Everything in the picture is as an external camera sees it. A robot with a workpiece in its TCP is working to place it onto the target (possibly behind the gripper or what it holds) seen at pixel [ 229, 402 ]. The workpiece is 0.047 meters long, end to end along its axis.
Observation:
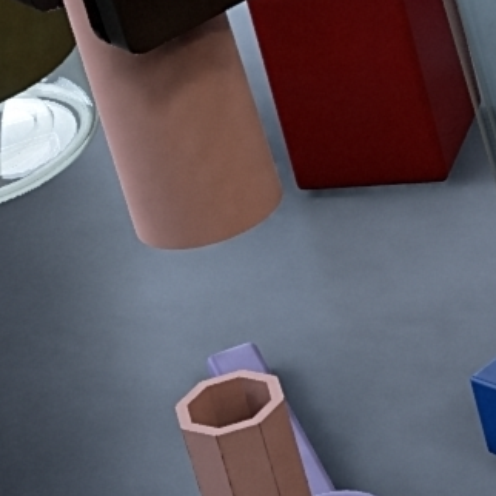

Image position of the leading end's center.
x=209, y=210
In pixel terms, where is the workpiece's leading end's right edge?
x=282, y=187
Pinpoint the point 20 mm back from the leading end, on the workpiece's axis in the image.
x=162, y=61
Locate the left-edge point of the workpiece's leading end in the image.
x=136, y=233
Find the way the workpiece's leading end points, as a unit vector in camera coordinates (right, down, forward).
[0.28, 0.89, 0.37]
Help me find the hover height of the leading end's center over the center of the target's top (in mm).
25 mm
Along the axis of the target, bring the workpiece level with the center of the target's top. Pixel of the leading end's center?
x=259, y=386
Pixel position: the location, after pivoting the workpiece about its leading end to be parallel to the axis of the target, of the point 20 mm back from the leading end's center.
x=167, y=63
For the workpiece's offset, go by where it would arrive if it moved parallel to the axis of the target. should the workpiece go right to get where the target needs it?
no
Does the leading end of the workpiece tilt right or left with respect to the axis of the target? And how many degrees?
Right, 1°
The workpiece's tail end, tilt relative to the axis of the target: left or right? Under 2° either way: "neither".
neither
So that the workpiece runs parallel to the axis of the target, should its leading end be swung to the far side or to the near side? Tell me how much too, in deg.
Far side, 3°
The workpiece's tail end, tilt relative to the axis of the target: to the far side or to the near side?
Far side
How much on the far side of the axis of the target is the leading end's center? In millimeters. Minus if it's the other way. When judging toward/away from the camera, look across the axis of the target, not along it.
1
